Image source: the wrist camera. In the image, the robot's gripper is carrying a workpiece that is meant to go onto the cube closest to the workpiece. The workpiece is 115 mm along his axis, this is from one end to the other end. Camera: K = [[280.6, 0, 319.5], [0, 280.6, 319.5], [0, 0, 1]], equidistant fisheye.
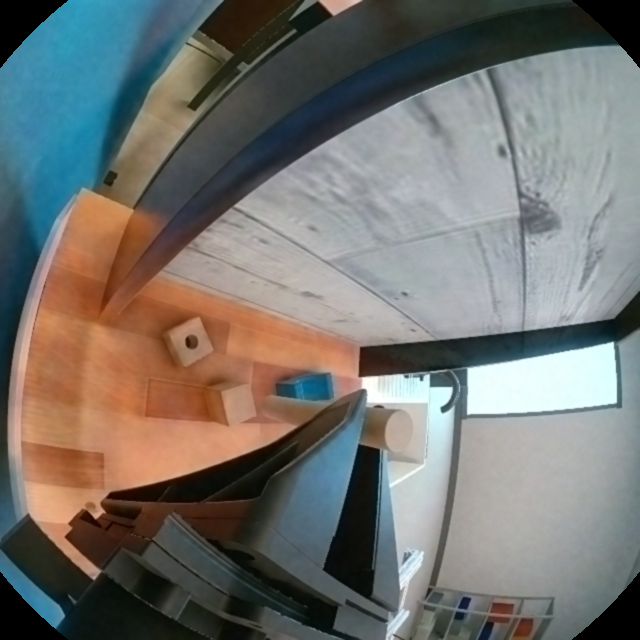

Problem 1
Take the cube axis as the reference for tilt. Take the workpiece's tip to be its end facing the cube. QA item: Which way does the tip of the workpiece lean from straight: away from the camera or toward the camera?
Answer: The tip leans 18° away from the camera.
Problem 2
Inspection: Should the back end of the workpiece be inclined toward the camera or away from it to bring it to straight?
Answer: The back end should be inclined 18° away from the camera.
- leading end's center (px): (271, 406)
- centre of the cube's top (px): (239, 404)
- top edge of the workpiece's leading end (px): (272, 395)
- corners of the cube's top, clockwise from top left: (220, 391), (250, 382), (256, 416), (229, 427)
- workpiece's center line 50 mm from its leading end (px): (307, 413)
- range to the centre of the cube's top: 22.6 cm
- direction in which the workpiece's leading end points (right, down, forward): [-0.54, 0.20, 0.82]
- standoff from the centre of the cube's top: 38 mm
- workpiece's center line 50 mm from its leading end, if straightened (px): (329, 414)
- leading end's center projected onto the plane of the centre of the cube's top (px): (240, 401)
